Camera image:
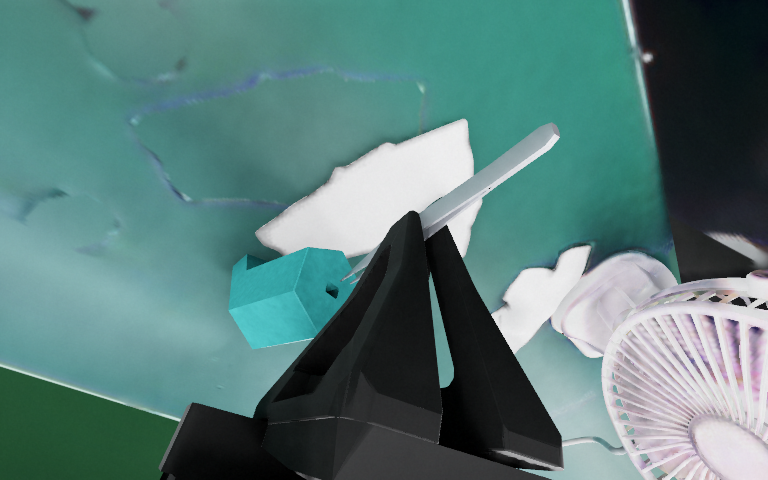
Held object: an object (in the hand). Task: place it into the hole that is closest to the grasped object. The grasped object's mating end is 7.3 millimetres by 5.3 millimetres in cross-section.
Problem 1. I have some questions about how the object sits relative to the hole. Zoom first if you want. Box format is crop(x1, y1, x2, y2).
crop(310, 240, 410, 340)
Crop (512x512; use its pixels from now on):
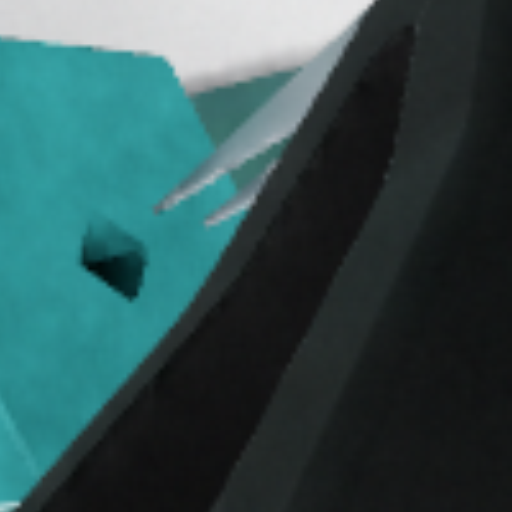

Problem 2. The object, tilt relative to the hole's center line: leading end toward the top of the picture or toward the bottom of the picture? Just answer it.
Down

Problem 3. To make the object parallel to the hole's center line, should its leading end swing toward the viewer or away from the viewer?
Toward

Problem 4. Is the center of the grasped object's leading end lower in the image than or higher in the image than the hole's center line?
Higher

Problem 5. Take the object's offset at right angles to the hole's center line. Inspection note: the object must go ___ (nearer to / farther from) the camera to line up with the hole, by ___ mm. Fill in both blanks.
Nearer to, 7.0 mm

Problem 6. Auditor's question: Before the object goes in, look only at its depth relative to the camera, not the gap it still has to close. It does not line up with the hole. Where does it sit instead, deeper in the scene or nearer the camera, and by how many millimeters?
Deeper in the scene, 7.0 mm

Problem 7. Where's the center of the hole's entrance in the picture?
(114, 255)

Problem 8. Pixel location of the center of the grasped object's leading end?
(181, 217)

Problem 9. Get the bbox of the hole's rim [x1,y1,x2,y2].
[76, 206, 149, 305]

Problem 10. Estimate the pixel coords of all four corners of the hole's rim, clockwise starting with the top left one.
(92, 206), (149, 249), (135, 305), (76, 263)

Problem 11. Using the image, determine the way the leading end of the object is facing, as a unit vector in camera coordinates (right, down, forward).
[-0.53, 0.41, 0.74]

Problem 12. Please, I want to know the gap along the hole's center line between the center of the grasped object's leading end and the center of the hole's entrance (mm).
2.9

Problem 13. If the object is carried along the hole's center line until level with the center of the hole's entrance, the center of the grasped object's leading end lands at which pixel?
(158, 224)

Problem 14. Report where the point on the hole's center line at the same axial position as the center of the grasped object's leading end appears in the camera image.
(137, 249)
